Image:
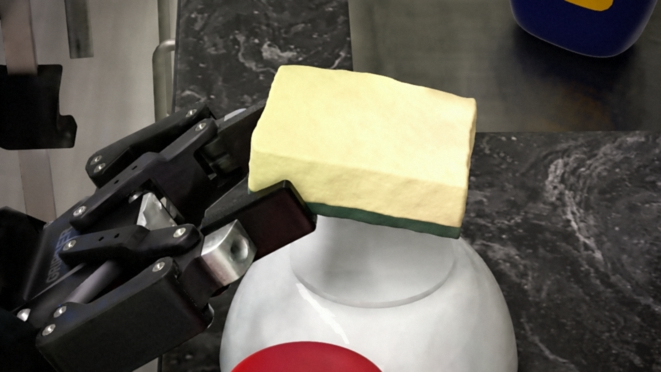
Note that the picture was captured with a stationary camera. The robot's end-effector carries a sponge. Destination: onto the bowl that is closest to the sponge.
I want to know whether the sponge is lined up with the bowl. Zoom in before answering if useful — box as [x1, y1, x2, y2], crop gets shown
[160, 32, 500, 372]
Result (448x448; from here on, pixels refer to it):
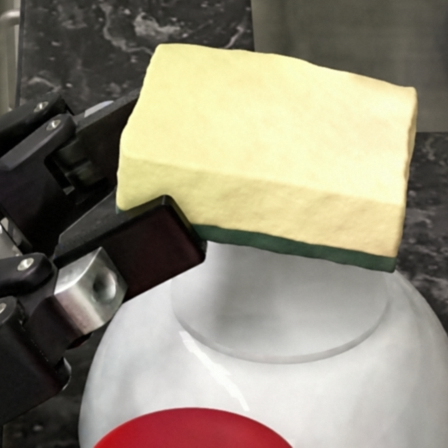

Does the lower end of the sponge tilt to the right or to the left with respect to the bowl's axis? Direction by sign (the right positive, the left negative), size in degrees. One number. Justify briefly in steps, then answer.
Lower end at (266, 186)
20 mm back along its center line: (276, 126)
If it were straight, that would be at (267, 128)
The difference has a component of 8.3 px to the right
At about 3.58 px/mm, that's 8.3 / 3.58 = 2.3 mm
Its tail end leans asin(2.3 / 20) = 7° that way, so its lower end points to the left
So: -7

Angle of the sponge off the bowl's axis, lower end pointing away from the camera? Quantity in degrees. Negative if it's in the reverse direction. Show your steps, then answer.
Lower end at (266, 186)
20 mm back along its center line: (276, 126)
If it were straight, that would be at (267, 128)
The difference has a component of 2.8 px further from the camera
At about 2.01 px/mm, that's 2.8 / 2.01 = 1.4 mm
Its tail end leans asin(1.4 / 20) = 4° that way, so its lower end points nearer to the camera
So: -4

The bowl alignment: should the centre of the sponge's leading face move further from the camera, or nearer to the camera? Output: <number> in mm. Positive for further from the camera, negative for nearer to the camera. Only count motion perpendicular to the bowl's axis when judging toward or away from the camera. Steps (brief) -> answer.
Lower end at (266, 186), bowl at (279, 288)
Gap along the axis ≈ 38.1 mm
Pushed straight on, it lands at (263, 293)
Its miss has a component of 5.3 px nearer to the camera
Scale that way ≈ 2.09 px/mm
Offset = 5.3 / 2.09 = 2.5 mm
So: 2.5
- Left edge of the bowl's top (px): (169, 285)
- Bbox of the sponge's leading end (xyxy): [109, 102, 411, 278]
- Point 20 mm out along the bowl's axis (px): (280, 233)
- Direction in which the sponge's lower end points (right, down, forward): [-0.13, 0.84, 0.52]
